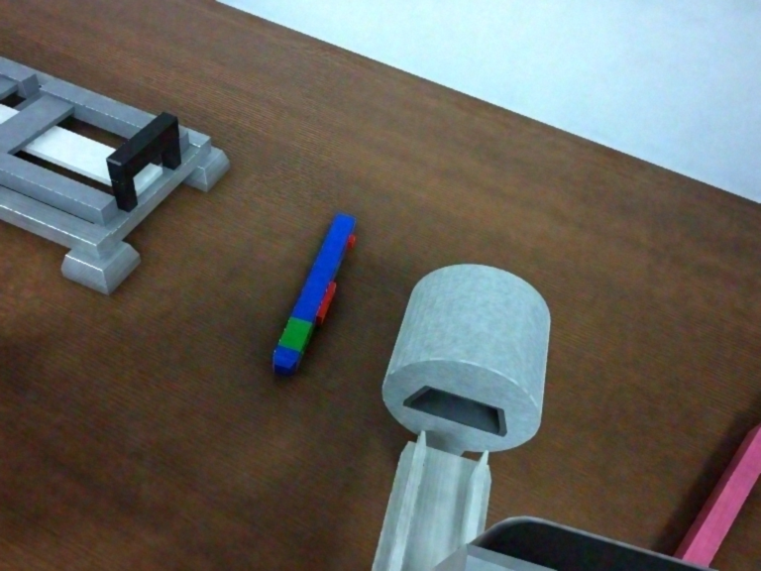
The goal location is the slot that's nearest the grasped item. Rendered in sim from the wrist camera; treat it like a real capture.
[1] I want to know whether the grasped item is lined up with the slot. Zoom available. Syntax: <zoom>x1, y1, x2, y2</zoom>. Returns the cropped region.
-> <zoom>320, 231, 660, 571</zoom>
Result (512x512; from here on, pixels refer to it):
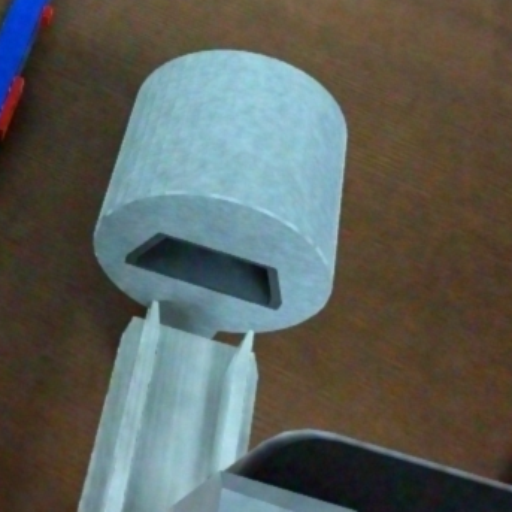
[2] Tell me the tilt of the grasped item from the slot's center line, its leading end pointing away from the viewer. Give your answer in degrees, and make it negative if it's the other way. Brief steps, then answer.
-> If it were straight, the grasped item would be seen about 61° from end-on
It's seen about 62° from end-on
Its rear end leans 62 - 61 = 1° away from the viewer, so its leading end points toward the viewer
Answer: -1
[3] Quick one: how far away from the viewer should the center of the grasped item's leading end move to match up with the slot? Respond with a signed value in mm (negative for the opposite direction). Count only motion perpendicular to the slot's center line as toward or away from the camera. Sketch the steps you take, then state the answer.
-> Leading end at (197, 327), slot at (208, 269)
Gap along the axis ≈ 17.4 mm
Pushed straight in, it lands at (211, 260)
Its miss has a component of 9.2 px toward the viewer
Scale that way ≈ 2.4 px/mm
Offset = 9.2 / 2.4 = 3.8 mm
Answer: 3.8
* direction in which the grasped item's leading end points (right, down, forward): [0.25, -0.71, 0.66]
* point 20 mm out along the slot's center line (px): (192, 346)
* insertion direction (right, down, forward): [0.26, -0.70, 0.66]
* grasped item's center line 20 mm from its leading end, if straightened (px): (179, 415)
